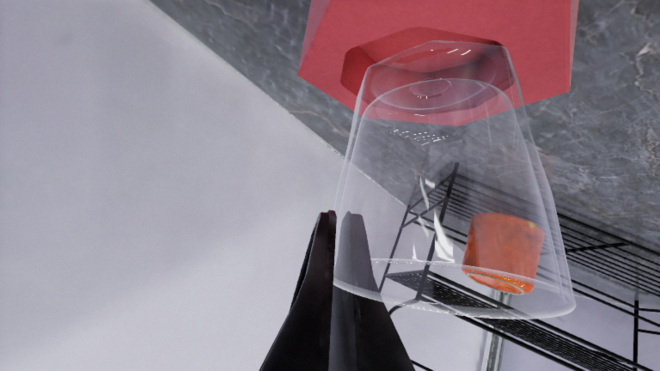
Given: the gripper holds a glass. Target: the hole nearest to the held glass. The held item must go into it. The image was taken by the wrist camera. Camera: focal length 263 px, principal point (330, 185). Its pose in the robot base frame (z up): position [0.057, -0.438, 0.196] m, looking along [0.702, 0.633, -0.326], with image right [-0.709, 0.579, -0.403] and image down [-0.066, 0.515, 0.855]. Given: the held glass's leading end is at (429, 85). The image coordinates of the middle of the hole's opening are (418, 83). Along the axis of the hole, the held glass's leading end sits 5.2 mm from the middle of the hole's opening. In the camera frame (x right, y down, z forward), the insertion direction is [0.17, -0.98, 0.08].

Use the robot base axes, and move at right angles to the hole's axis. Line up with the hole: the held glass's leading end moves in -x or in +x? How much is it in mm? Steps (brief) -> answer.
Move right ≈ -5.2 mm, along [-0.88, 0.44, -0.17]
Move away from the camera ≈ 9.1 mm, along [0.47, 0.82, -0.32]
x: -5.2 × -0.88 + 9.1 × 0.47 = 8.9 mm
=> +x, 8.9 mm
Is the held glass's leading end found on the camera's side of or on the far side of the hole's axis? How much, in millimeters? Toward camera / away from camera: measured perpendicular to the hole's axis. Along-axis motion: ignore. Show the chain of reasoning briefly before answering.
Leading end at (429, 85), hole at (418, 83)
Gap along the axis ≈ 5.2 mm
Pushed straight in, it lands at (431, 74)
Its miss has a component of 10.0 px towards the camera
Scale that way ≈ 1.1 px/mm
Offset = 10.0 / 1.1 = 9.1 mm
=> Camera's side, 9.1 mm
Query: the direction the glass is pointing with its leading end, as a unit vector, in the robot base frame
[0.12, -0.40, -0.91]
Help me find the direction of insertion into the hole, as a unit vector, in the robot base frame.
[0.00, -0.36, -0.93]
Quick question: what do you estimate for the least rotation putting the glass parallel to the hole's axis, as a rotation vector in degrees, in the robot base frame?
[3, 7, -3]
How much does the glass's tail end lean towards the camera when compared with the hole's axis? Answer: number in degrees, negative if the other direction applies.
+1
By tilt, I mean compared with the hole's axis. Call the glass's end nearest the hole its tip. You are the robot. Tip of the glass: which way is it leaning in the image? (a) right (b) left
b
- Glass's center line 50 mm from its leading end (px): (429, 196)
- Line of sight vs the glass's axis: 62°
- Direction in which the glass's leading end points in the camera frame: [0.05, -0.99, 0.13]
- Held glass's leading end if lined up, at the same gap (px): (416, 93)
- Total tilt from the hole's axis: 8°
